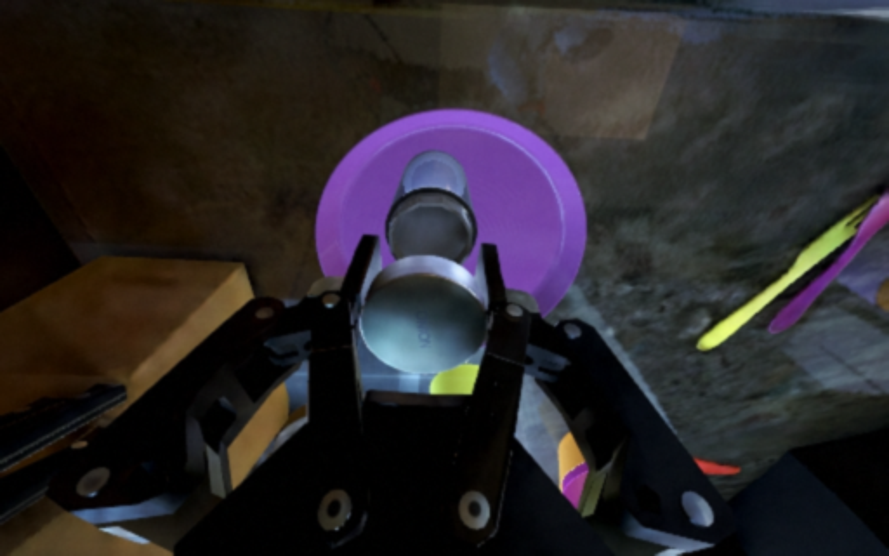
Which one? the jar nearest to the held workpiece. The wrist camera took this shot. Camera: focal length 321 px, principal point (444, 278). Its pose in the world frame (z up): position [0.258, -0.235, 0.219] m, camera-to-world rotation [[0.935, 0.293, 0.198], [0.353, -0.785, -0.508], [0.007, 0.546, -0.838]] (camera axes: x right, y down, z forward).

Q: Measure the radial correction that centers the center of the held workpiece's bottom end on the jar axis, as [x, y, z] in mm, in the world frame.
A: [-2.4, 9.7, 0.0]
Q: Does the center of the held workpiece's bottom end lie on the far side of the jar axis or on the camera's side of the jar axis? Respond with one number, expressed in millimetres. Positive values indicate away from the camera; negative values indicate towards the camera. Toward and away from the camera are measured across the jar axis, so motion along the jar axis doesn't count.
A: +10
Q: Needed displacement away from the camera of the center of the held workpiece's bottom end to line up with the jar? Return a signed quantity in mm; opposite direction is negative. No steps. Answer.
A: -10
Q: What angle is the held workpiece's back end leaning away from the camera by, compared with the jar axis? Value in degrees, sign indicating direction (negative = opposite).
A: -3
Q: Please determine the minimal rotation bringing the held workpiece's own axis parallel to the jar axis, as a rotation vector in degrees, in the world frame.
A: [3, 1, 0]
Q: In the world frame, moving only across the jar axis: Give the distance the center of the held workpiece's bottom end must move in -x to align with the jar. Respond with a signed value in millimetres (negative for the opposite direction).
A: +2
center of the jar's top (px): (430, 242)
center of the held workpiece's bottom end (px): (425, 307)
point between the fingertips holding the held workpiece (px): (429, 253)
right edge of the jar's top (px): (472, 245)
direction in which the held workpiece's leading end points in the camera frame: [-0.01, -0.50, 0.87]
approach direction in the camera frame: [-0.01, -0.55, 0.84]
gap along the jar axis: 33 mm
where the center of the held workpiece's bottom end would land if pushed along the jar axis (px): (428, 262)
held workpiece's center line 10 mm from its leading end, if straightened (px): (424, 325)
